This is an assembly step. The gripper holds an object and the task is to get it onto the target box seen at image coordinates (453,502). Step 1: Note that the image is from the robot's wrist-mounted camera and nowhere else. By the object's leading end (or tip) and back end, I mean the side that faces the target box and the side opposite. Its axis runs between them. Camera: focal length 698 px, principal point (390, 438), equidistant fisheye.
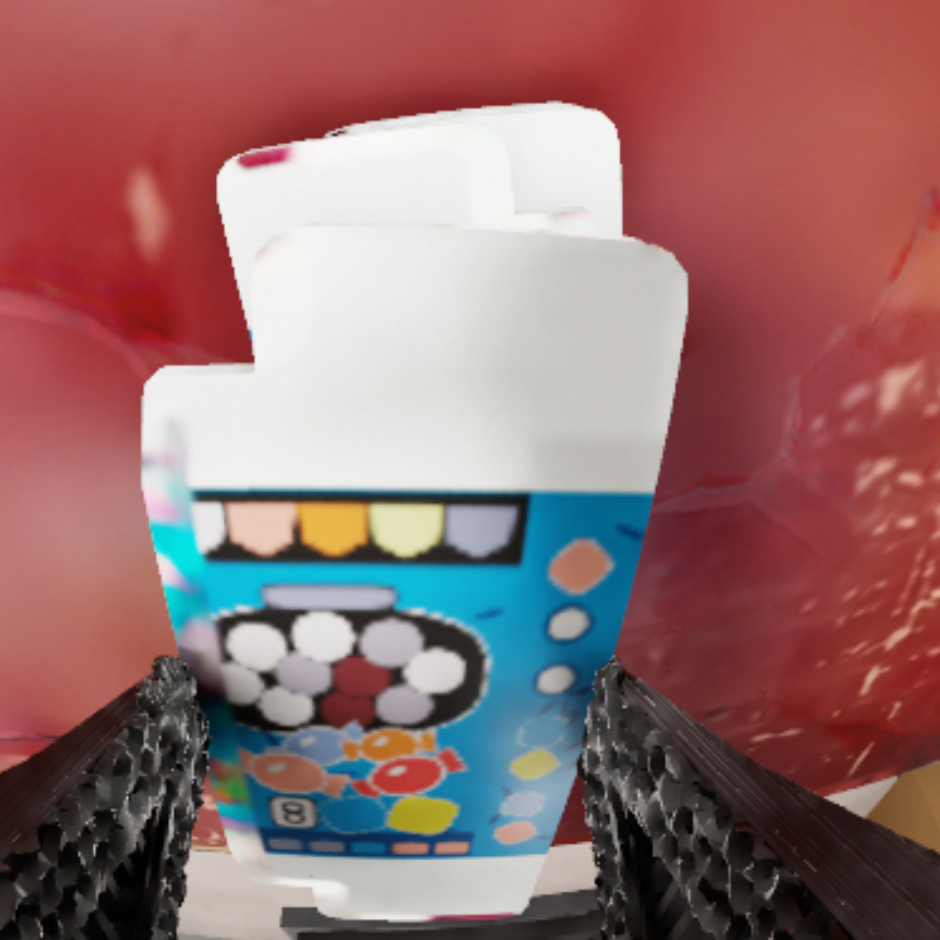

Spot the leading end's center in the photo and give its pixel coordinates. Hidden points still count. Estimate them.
(392, 708)
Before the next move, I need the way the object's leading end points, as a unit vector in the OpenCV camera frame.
[0.01, -0.43, 0.90]
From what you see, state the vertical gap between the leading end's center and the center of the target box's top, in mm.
43 mm
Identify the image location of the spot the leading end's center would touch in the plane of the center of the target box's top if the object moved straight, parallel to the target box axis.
(394, 524)
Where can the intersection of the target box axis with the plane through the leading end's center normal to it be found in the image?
(469, 686)
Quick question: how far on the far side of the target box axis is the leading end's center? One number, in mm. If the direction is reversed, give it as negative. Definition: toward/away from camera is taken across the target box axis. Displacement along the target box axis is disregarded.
5
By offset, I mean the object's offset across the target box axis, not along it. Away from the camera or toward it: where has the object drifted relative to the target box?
Away from it
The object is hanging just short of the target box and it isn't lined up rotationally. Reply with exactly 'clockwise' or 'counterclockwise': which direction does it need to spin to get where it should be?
counterclockwise
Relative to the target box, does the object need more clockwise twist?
No.
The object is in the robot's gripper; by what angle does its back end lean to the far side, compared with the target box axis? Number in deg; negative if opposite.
-7
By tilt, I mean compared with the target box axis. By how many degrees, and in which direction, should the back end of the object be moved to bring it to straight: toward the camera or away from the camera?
7°, away from the camera
